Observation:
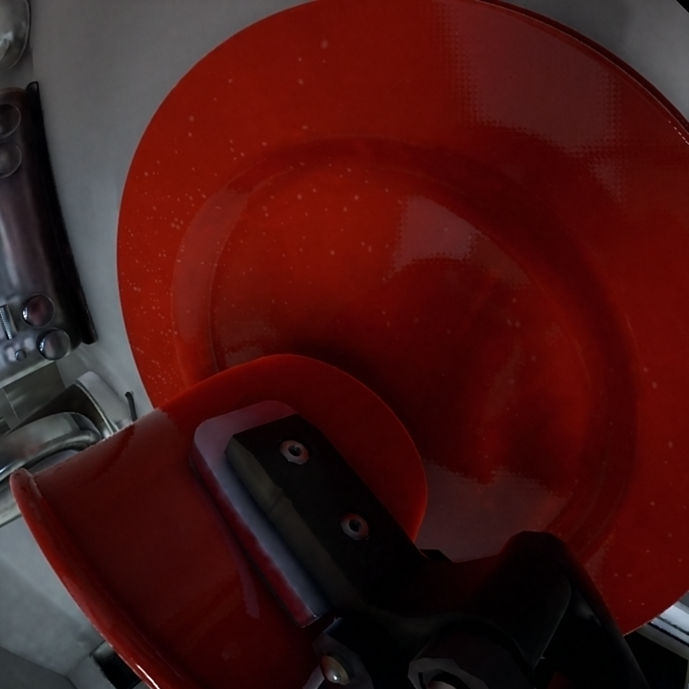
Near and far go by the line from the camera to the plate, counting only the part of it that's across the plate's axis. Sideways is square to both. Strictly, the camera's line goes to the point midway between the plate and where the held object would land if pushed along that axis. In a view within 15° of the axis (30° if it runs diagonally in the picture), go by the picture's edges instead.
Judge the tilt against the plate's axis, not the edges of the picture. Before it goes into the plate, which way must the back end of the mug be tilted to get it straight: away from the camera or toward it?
The back end must be tilted 5.0° away from the camera.
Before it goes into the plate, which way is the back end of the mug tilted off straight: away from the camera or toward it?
The back end is tilted 5.0° toward the camera.
